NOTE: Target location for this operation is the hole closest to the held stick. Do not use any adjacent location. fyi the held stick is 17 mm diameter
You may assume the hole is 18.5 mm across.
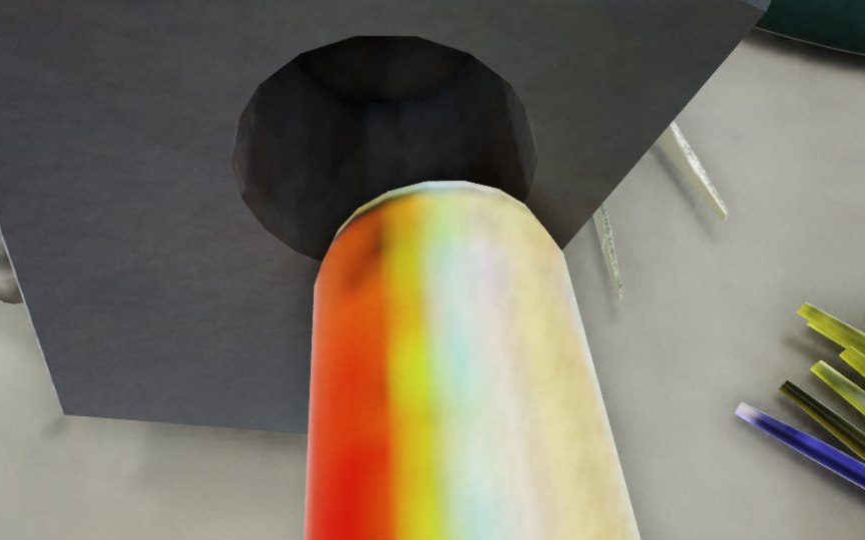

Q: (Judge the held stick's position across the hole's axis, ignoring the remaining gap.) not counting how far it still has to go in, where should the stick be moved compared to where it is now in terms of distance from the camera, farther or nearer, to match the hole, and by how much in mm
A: nearer, 7.0 mm
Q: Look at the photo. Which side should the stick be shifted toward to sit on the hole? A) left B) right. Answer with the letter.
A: A
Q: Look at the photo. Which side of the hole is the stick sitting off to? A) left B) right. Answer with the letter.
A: B
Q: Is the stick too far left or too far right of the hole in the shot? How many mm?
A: Right, 2.9 mm
